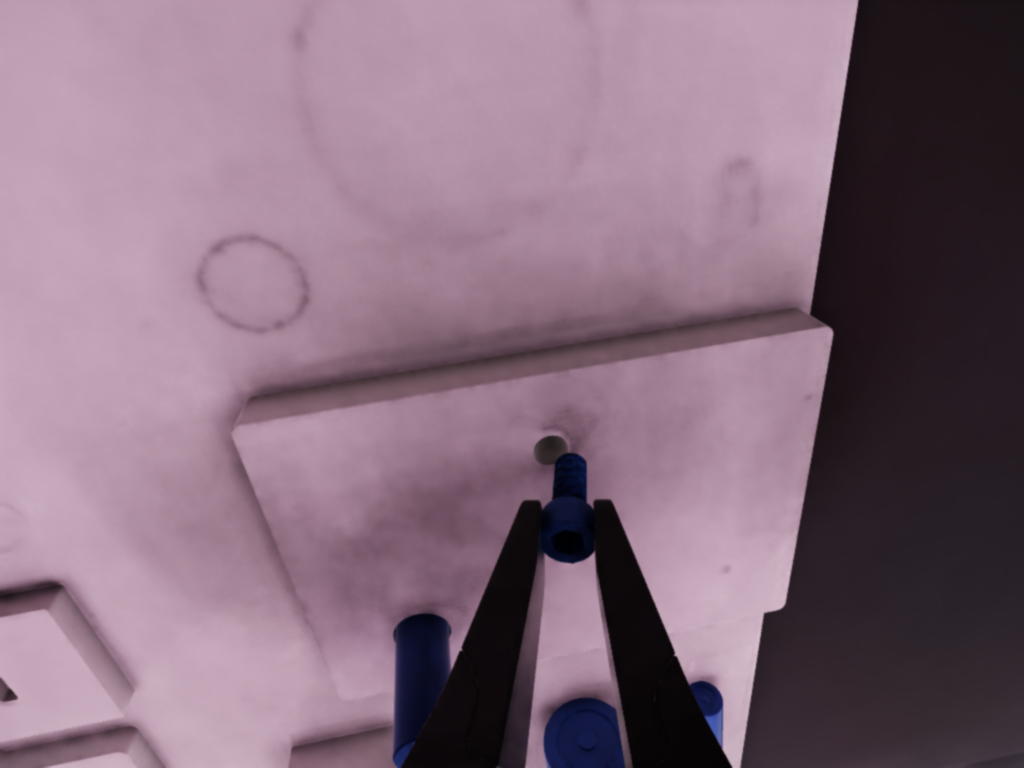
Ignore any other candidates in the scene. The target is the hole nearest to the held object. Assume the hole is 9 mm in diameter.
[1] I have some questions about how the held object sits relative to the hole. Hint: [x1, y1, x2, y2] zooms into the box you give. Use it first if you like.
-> [500, 390, 680, 570]
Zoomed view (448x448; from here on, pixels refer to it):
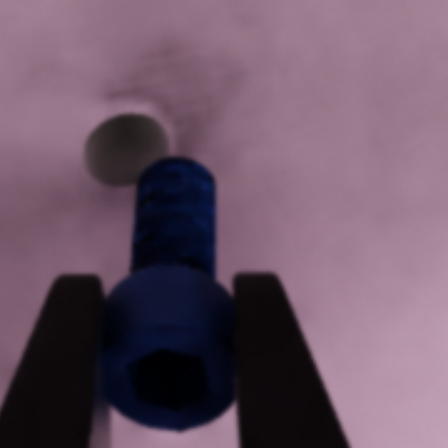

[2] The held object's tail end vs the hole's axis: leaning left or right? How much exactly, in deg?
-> Left, 15°

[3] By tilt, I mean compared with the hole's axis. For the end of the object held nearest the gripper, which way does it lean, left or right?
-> left

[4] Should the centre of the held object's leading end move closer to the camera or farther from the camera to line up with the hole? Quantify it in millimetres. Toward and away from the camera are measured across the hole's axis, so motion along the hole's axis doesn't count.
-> Closer, 3.8 mm

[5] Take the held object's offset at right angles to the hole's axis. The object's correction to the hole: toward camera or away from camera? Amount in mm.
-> Toward camera, 3.8 mm.

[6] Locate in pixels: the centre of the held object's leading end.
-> (176, 185)

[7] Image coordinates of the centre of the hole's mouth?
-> (126, 150)

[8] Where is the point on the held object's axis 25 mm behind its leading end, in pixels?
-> (169, 355)

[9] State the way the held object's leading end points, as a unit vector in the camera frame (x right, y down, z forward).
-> [0.11, -0.48, 0.87]

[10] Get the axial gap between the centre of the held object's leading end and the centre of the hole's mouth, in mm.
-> 3.6 mm

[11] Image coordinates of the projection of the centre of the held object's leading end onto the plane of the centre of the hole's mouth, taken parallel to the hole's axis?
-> (167, 165)

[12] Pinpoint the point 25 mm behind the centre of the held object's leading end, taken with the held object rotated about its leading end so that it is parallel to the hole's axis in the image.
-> (243, 351)

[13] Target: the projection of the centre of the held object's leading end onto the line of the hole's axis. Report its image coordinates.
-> (133, 170)
